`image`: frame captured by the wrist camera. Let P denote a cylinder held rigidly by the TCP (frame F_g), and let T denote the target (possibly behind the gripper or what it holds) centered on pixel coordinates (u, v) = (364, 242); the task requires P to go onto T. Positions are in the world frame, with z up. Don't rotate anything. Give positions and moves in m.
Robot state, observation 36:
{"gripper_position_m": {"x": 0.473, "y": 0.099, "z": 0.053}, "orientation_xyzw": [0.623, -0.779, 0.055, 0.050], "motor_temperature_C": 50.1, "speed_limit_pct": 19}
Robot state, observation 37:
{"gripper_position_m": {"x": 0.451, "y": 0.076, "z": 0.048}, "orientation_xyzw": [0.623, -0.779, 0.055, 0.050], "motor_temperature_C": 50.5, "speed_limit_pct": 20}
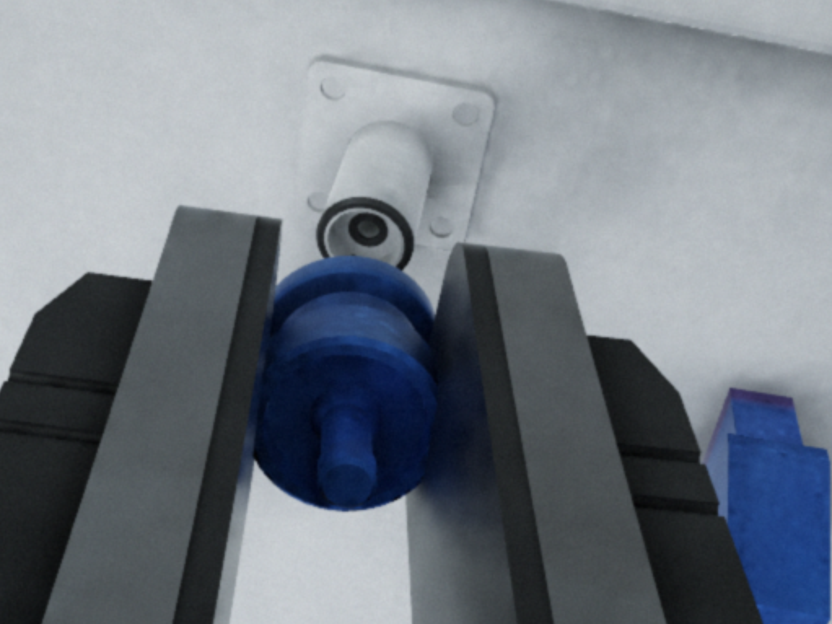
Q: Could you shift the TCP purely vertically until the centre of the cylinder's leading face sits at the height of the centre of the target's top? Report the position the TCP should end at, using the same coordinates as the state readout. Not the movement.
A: {"x": 0.451, "y": 0.076, "z": 0.038}
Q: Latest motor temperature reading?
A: 50.5 C
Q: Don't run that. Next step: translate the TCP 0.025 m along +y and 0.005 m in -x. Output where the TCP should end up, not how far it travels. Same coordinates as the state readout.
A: {"x": 0.446, "y": 0.101, "z": 0.048}
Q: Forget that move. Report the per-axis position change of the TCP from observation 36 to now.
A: {"x": -0.022, "y": -0.023, "z": -0.005}
